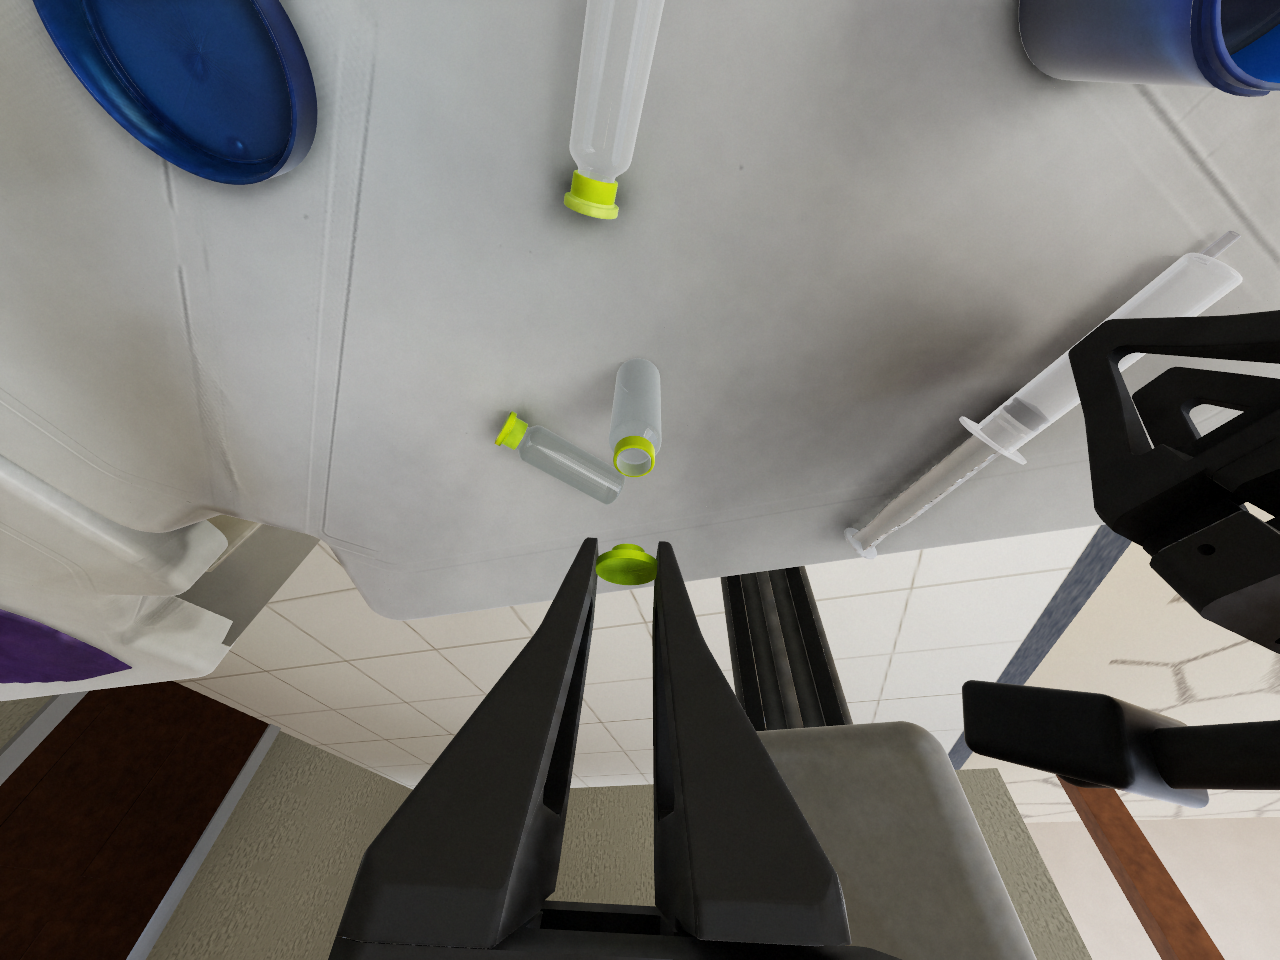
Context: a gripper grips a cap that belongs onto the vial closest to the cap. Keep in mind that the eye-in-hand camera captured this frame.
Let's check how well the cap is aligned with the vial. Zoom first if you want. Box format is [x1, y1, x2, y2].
[540, 400, 750, 610]
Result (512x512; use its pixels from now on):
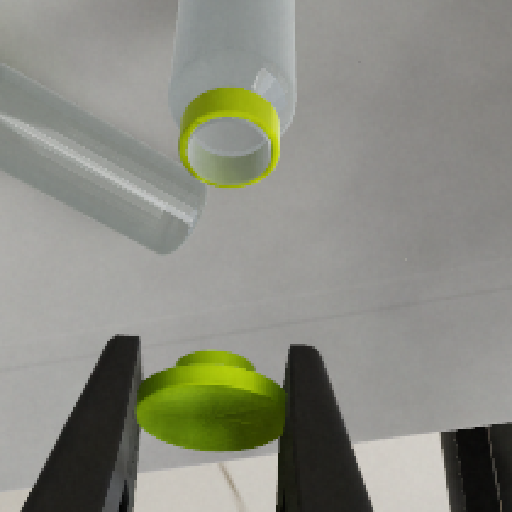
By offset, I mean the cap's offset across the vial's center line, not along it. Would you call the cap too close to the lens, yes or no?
No
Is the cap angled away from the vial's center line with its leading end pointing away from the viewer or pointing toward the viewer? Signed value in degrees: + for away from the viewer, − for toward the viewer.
-11
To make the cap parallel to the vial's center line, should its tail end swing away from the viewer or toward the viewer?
toward
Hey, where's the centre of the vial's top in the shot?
(228, 152)
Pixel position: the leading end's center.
(215, 368)
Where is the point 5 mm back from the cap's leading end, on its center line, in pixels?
(212, 408)
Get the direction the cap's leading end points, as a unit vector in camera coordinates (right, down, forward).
[0.04, -0.80, 0.60]
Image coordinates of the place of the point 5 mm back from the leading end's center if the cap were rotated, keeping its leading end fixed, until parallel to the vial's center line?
(212, 404)
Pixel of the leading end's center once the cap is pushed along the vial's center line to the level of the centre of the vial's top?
(228, 167)
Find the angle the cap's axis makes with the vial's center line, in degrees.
11°
